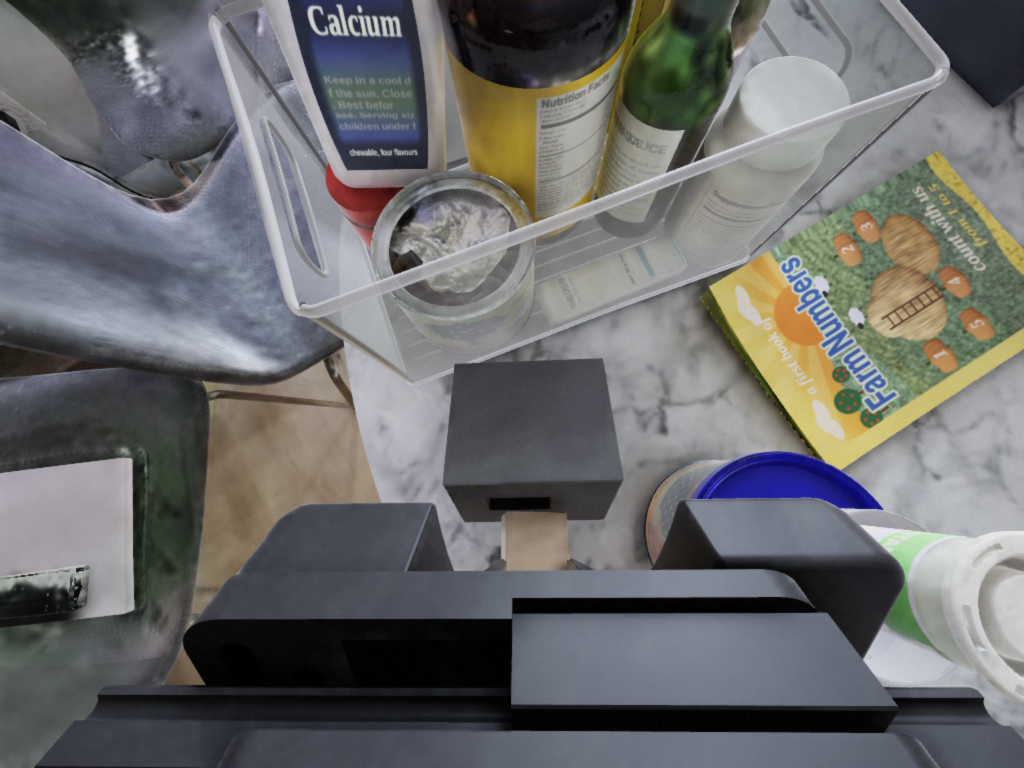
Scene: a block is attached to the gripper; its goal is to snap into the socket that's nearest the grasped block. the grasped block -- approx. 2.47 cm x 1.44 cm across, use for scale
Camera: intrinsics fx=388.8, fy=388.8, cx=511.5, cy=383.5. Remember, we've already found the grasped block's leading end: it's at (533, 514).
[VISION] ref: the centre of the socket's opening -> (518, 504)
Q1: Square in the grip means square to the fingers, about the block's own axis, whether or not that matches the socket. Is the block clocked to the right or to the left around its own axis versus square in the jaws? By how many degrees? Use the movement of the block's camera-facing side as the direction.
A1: Right, 10°
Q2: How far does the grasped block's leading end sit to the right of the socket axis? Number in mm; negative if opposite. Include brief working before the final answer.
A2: Leading end at (533, 514), socket at (518, 504)
Gap along the axis ≈ 4.2 mm
Pushed straight in, it lands at (532, 504)
Its miss has a component of 13.9 px to the right
Scale that way ≈ 2.39 px/mm
Offset = 13.9 / 2.39 = 5.8 mm
So: 5.8
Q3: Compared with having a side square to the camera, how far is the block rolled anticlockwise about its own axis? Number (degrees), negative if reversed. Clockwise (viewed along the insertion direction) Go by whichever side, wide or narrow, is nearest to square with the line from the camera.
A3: -11
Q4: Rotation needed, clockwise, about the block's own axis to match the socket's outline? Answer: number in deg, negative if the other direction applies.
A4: -12
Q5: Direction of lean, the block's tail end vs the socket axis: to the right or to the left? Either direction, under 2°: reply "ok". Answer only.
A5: ok
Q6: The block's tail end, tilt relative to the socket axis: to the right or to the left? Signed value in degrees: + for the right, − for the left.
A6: 0
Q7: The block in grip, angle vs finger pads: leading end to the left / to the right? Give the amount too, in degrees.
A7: 0°
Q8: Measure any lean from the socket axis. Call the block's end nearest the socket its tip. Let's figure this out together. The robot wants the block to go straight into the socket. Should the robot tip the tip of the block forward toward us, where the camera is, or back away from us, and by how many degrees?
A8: Back away from us, 8 degrees.
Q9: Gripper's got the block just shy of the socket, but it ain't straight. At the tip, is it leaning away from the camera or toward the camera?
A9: Toward
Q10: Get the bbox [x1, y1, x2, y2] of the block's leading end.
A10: [501, 511, 567, 517]
